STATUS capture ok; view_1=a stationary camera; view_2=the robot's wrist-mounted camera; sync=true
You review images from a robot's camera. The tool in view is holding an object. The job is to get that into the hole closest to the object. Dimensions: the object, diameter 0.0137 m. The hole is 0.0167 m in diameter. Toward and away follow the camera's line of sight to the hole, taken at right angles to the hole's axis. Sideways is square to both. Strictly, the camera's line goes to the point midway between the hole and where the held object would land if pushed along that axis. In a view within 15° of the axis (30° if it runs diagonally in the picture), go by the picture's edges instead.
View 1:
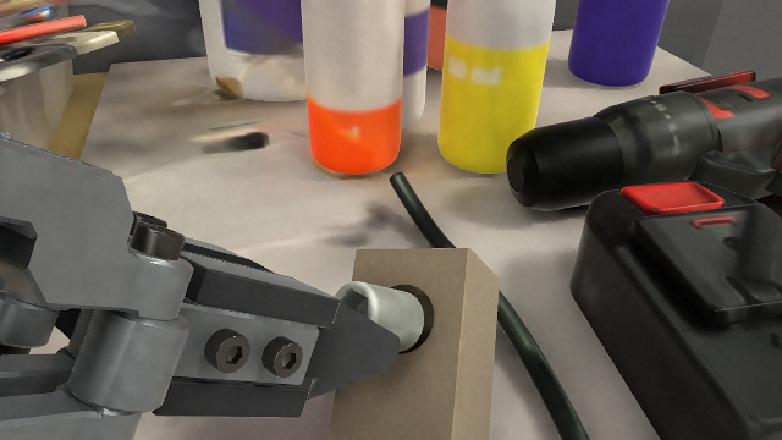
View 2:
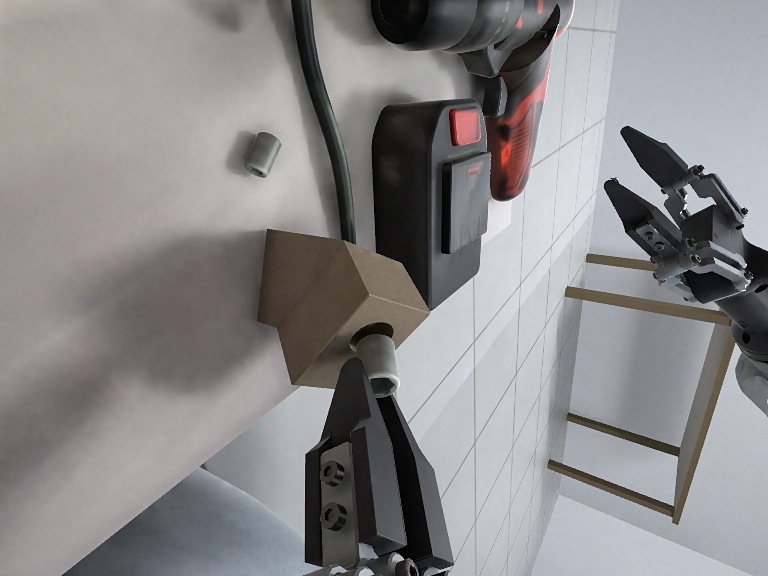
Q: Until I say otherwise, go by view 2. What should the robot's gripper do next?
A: Swing the object's rear end 14 deg right and 8 deg farther from the camera, pivoting on its leading end. Shift the object 1.7 mm closer to the camera. Then push it straight in.
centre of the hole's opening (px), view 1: (401, 318)
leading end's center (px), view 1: (401, 321)
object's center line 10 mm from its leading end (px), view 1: (373, 316)
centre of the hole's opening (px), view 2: (372, 338)
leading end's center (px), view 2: (375, 345)
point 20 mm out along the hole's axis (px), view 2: (392, 384)
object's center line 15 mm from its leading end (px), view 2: (378, 380)
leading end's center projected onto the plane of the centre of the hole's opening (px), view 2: (373, 340)
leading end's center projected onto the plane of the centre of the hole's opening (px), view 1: (405, 323)

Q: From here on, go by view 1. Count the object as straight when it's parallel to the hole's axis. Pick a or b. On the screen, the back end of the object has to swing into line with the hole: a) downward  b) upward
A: b
